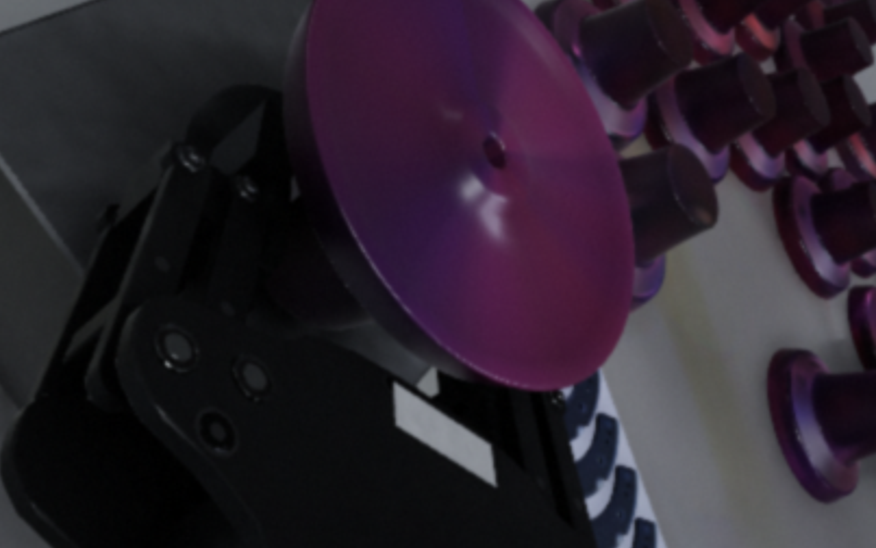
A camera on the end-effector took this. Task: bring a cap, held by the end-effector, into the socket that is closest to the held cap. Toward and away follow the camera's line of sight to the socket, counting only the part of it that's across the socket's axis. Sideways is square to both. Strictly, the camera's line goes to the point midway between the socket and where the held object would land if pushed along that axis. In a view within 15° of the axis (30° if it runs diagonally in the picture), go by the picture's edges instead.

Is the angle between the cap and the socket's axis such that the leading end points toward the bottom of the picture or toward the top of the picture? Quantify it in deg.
1° up
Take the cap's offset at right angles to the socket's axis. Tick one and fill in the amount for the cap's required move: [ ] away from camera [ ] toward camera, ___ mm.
Away from camera, 13.8 mm
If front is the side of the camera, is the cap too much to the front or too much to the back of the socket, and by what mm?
Too much to the front, 13.8 mm.
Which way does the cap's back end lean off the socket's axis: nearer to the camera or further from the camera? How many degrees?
1° further
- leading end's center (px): (319, 241)
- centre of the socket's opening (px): (278, 181)
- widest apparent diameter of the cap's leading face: 185 px
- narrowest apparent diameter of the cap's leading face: 132 px
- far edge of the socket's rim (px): (342, 148)
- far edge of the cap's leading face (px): (371, 208)
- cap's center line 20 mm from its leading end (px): (388, 206)
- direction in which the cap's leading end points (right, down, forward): [-0.70, 0.33, 0.64]
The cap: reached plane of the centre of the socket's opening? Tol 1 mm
no
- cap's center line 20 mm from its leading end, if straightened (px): (386, 206)
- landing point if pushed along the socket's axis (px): (272, 266)
